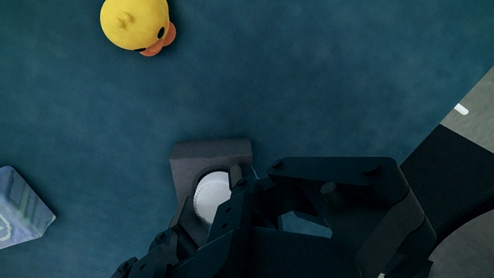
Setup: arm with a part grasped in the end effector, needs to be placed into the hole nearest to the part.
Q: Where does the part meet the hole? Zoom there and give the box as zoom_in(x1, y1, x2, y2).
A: zoom_in(180, 140, 280, 240)
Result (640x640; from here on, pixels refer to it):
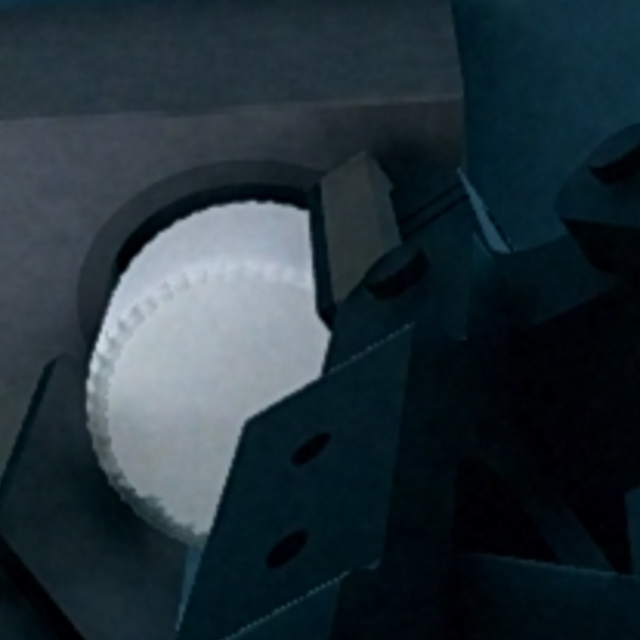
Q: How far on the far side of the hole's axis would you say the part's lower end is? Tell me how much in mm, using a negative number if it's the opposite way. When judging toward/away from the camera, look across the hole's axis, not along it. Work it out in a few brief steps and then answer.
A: Leading end at [253, 343], hole at [253, 307]
Gap along the axis ≈ 5.4 mm
Pushed straight in, it lands at [255, 310]
Its miss has a component of 2.7 px further from the camera
Scale that way ≈ 7.76 px/mm
Offset = 2.7 / 7.76 = 0.3 mm
So: 0.3
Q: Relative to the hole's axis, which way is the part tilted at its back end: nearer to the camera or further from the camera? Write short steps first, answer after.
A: If it were straight, the part would be seen about 39° from end-on
It's seen about 21° from end-on
Its back end leans 39 - 21 = 18° nearer to the camera, so its leading end points further from the camera
So: Nearer
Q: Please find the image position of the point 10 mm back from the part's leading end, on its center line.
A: [249, 381]
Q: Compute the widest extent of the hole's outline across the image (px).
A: 298
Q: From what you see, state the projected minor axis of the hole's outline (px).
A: 237
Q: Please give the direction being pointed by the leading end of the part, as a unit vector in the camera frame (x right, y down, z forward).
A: [-0.07, -0.15, 0.99]
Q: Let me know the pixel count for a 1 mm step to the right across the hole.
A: 9.7
